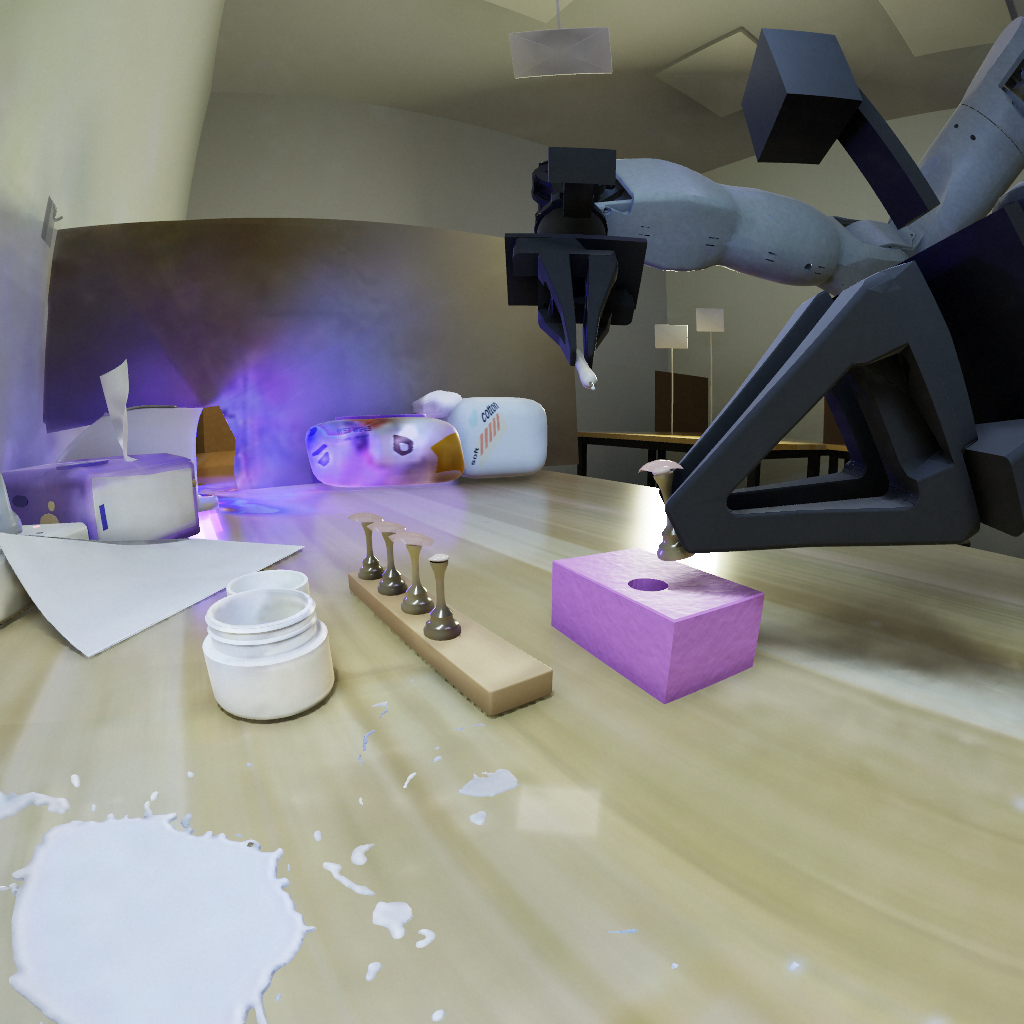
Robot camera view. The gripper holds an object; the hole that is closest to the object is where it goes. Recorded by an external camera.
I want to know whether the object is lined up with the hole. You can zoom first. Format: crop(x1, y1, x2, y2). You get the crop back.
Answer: crop(620, 380, 850, 610)
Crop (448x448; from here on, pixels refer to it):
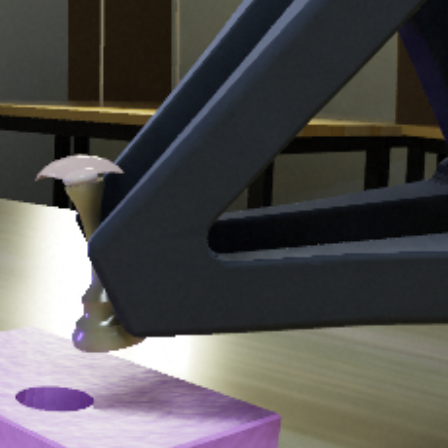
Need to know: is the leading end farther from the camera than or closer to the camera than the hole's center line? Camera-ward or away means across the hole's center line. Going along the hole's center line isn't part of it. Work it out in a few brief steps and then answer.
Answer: Leading end at (112, 340), hole at (54, 398)
Gap along the axis ≈ 10.5 mm
Pushed straight in, it lands at (106, 410)
Its miss has a component of 8.7 px closer to the camera
Scale that way ≈ 2.22 px/mm
Offset = 8.7 / 2.22 = 3.9 mm
Answer: closer
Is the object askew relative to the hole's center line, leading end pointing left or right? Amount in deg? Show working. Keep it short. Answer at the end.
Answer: Leading end at (112, 340)
20 mm back along its center line: (87, 200)
If it were straight, that would be at (120, 197)
The difference has a component of 32.8 px left
At about 7.25 px/mm, that's 32.8 / 7.25 = 4.5 mm
Its upper end leans asin(4.5 / 20) = 13° that way, so its leading end points right
Answer: 13 degrees right
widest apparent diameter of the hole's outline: 79 px
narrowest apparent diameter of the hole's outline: 25 px
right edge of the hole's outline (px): (94, 401)
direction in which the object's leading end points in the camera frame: [0.23, 0.96, 0.15]
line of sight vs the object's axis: 73 degrees
